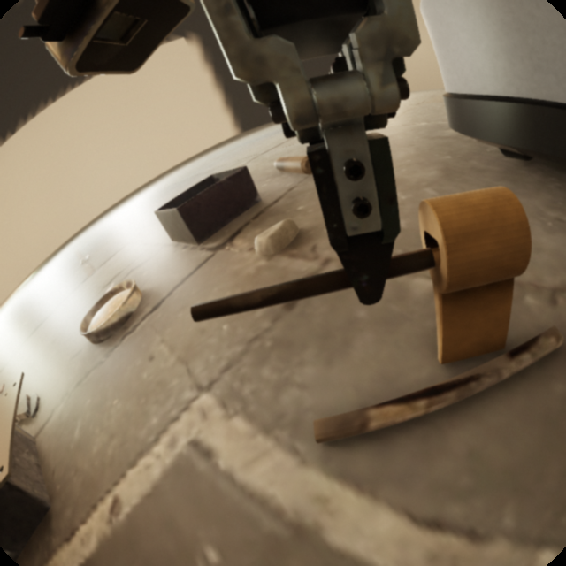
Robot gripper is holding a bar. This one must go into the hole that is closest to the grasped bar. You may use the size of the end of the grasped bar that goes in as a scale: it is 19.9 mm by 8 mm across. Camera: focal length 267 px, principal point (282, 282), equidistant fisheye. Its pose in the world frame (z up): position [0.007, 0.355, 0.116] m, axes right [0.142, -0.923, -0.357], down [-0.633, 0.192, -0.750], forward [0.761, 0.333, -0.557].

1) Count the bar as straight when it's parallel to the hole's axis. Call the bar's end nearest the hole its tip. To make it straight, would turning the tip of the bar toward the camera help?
Yes
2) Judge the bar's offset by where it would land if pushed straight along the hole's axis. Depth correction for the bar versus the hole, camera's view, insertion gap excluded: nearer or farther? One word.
nearer
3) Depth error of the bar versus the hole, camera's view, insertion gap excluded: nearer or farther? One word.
farther
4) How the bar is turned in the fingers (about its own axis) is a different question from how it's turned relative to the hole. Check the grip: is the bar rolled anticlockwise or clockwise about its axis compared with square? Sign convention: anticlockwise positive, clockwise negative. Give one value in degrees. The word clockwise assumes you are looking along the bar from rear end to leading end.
33.7
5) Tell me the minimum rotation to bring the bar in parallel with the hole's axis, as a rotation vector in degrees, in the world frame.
[-1, 0, -5]
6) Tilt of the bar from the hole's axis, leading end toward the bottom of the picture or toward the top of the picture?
up
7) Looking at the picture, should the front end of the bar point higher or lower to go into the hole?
lower
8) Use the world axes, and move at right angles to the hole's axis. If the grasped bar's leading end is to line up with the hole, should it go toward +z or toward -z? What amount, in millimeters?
+z, 4.8 mm
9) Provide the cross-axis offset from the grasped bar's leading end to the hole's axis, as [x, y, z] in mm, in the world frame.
[-0.1, 0.0, 4.8]
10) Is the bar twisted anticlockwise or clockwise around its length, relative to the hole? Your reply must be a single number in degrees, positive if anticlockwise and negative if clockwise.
19.0
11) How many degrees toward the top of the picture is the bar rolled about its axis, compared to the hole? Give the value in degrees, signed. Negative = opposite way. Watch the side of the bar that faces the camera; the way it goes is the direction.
19.0
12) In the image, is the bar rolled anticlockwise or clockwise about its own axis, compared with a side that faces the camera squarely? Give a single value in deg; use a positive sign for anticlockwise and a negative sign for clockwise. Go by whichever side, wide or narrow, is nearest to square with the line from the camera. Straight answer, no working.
-2.2
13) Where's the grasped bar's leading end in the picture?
(427, 258)
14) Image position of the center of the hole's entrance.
(431, 247)
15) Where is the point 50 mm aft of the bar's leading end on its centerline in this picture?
(307, 286)
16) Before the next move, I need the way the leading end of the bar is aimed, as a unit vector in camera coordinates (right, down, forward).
[0.94, -0.23, -0.26]
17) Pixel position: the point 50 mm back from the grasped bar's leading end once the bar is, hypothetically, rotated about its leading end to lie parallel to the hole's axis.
(308, 282)
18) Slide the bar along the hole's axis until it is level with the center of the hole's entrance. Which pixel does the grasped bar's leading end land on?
(432, 257)
